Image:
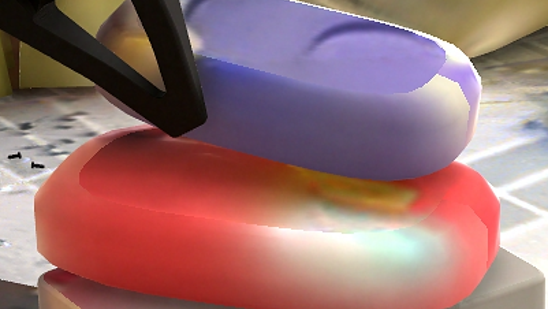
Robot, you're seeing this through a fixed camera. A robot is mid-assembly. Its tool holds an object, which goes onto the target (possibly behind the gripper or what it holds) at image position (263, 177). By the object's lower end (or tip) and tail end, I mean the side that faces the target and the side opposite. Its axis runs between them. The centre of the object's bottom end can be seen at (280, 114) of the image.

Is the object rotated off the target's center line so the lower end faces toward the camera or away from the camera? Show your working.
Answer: If it were straight, the object would be seen about 67° from end-on
It's seen about 64° from end-on
Its tail end leans 67 - 64 = 3° toward the camera, so its lower end points away from the camera
Final answer: Away
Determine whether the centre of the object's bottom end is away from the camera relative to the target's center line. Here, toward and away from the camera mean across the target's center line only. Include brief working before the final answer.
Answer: Lower end at (280, 114), target at (263, 177)
Gap along the axis ≈ 10.9 mm
Pushed straight on, it lands at (281, 144)
Its miss has a component of 32.4 px away from the camera
Scale that way ≈ 1.2 px/mm
Offset = 32.4 / 1.2 = 27.0 mm
Final answer: Yes
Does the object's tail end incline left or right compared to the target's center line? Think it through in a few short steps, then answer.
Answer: Lower end at (280, 114)
20 mm back along its center line: (285, 61)
If it were straight, that would be at (278, 59)
The difference has a component of 6.8 px right
At about 2.98 px/mm, that's 6.8 / 2.98 = 2.3 mm
Its tail end leans asin(2.3 / 20) = 7° that way, so its lower end points left
Final answer: Right
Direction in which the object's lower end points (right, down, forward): [-0.10, 0.88, 0.47]
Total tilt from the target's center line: 7°
